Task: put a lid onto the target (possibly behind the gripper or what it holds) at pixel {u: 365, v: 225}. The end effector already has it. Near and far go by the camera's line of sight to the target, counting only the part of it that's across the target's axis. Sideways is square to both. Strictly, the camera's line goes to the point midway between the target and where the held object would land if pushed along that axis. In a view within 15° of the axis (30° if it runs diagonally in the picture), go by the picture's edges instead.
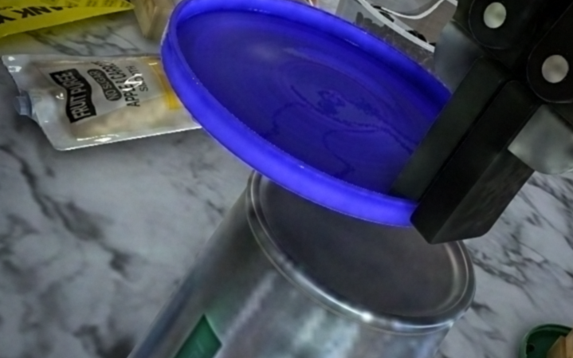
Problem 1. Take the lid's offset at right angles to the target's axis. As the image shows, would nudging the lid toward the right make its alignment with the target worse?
No
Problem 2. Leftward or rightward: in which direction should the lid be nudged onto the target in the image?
Rightward
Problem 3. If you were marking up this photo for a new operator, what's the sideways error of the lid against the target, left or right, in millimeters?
Left, 23.6 mm
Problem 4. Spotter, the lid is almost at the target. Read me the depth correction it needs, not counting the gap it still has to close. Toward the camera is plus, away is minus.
+3.2 mm
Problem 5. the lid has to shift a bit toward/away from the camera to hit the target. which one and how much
toward, 3.2 mm
